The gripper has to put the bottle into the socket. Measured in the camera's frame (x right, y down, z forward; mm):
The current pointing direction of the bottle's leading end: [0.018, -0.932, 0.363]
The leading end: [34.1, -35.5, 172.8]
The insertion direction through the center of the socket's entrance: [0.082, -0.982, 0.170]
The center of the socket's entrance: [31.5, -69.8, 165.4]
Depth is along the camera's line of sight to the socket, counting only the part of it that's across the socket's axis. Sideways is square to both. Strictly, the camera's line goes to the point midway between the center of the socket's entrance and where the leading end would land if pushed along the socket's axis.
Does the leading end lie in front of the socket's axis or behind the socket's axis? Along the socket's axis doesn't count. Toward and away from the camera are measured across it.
Behind
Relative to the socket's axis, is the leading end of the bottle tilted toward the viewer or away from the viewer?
Away
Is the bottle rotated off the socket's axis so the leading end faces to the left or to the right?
Left
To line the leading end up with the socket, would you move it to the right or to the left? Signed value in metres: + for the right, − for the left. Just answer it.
-0.003
